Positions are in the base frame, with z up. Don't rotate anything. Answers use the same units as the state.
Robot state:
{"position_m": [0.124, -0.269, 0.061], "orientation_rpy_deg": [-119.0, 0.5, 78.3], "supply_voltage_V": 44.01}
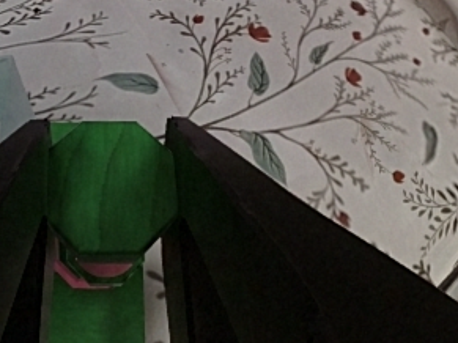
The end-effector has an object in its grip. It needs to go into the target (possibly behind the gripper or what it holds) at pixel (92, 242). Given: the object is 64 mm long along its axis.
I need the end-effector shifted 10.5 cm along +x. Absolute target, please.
[0.229, -0.269, 0.061]

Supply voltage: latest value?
44.01 V
